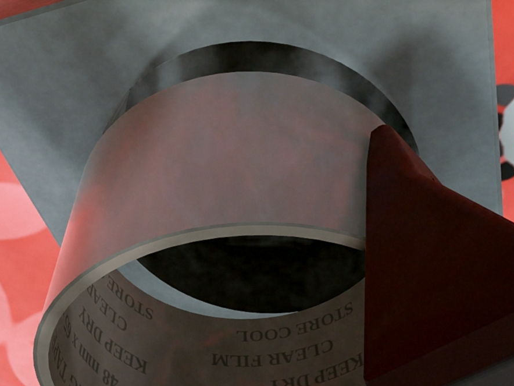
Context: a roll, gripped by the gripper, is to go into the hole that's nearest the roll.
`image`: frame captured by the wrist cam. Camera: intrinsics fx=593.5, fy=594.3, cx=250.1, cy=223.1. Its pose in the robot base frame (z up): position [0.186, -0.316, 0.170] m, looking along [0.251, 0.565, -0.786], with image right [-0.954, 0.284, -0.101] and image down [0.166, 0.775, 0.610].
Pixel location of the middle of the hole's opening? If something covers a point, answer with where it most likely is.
(256, 199)
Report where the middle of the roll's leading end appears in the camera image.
(247, 221)
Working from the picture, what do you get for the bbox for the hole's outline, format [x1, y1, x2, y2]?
[96, 41, 423, 313]
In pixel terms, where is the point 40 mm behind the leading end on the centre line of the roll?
(253, 357)
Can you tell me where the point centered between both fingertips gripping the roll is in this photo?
(240, 252)
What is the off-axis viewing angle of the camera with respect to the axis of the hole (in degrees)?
36°
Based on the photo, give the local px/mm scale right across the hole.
3.8
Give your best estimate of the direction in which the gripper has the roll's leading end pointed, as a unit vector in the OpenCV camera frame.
[-0.03, -0.68, 0.74]
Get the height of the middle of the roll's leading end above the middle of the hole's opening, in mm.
8.8 mm
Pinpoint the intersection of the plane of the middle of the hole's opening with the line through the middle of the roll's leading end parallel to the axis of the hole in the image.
(251, 201)
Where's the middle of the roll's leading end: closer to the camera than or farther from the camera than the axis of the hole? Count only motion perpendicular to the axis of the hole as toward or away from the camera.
farther
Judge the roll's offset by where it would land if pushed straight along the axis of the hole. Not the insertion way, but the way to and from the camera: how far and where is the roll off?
0.8 mm too far from the camera
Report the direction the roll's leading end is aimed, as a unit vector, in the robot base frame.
[0.10, -0.12, -0.99]
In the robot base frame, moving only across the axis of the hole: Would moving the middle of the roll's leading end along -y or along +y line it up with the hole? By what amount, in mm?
-y, 0.2 mm
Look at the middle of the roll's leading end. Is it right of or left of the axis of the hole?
left
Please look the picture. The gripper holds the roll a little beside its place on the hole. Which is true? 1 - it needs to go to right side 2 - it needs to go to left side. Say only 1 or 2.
1
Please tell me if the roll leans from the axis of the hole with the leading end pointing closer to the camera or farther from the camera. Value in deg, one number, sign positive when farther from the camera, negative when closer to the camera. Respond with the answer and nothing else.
-4
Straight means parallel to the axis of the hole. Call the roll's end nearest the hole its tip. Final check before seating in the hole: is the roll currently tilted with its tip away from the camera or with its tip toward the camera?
It is tilted with its tip 4° toward the camera.
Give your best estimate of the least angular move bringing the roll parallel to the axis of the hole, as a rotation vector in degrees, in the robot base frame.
[7, 6, 0]
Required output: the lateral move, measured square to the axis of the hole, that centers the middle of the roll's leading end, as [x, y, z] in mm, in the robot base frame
[-1.5, -0.2, 0.0]
